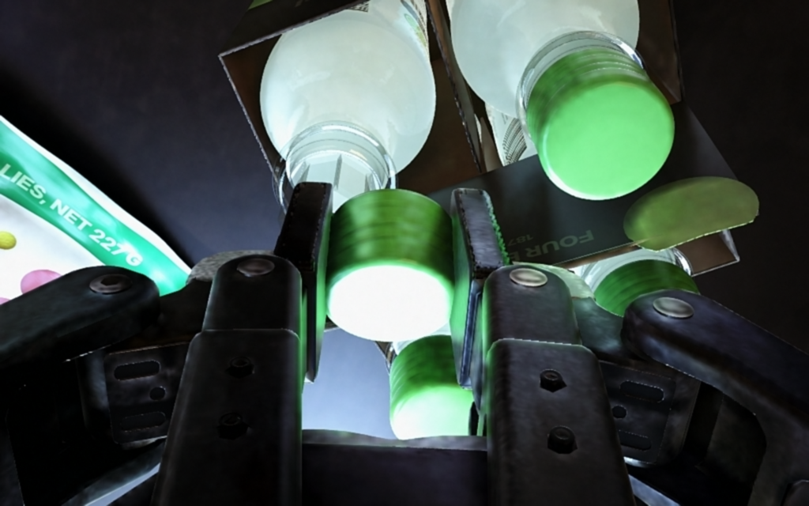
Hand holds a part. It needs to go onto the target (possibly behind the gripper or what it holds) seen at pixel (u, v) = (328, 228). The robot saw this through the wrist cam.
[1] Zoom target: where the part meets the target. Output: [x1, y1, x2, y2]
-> [220, 30, 560, 370]
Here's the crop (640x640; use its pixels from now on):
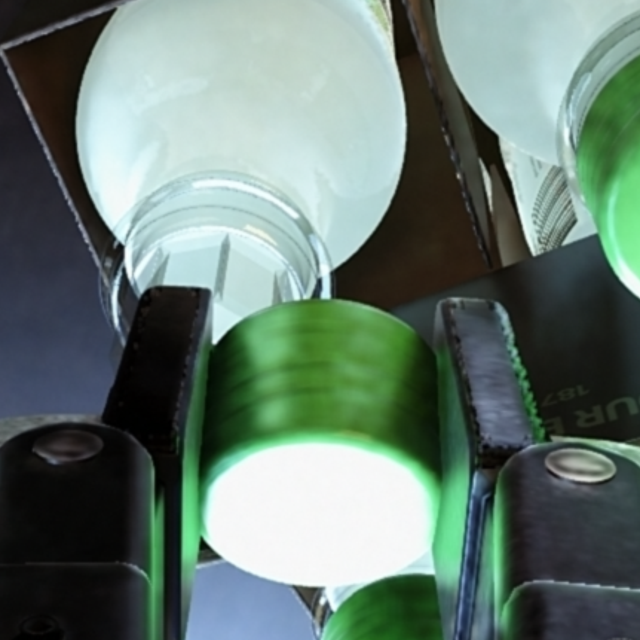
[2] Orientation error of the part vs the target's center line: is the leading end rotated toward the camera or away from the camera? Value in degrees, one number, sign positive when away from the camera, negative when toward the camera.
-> -16
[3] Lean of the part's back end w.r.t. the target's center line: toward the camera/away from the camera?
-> away
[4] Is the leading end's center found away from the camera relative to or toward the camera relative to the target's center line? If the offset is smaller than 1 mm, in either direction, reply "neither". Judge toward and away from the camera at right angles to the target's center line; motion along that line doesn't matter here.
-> toward
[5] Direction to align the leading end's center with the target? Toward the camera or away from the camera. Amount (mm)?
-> away, 3 mm
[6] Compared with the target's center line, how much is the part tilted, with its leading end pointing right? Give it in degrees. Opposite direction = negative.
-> -1
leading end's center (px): [322, 382]
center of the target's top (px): [203, 374]
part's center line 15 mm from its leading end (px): [319, 496]
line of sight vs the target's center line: 31°
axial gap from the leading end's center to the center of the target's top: 5 mm
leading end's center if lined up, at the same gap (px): [200, 397]
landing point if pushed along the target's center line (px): [323, 359]
